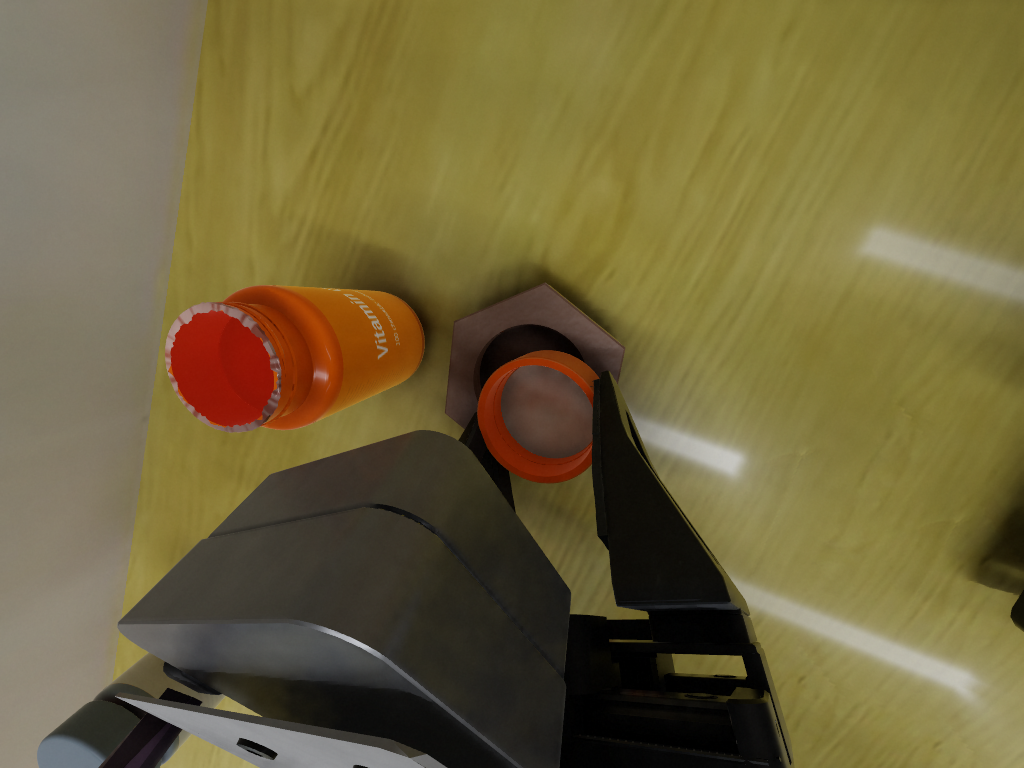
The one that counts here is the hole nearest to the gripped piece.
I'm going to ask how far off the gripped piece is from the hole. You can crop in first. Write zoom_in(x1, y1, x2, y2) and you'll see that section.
zoom_in(460, 250, 710, 500)
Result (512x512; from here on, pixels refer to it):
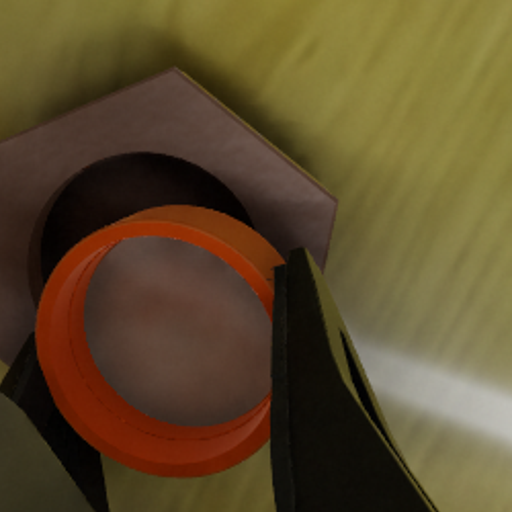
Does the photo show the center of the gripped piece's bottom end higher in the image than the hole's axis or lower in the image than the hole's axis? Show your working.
Leading end at [184, 323], hole at [142, 272]
Gap along the axis ≈ 6.8 mm
Pushed straight in, it lands at [187, 315]
Its miss has a component of 41.3 px down in the image
Scale that way ≈ 4.54 px/mm
Offset = 41.3 / 4.54 = 9.1 mm
Answer: lower
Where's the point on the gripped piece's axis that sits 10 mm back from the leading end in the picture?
[170, 339]
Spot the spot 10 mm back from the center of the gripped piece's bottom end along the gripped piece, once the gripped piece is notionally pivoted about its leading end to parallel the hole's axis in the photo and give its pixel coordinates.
[181, 338]
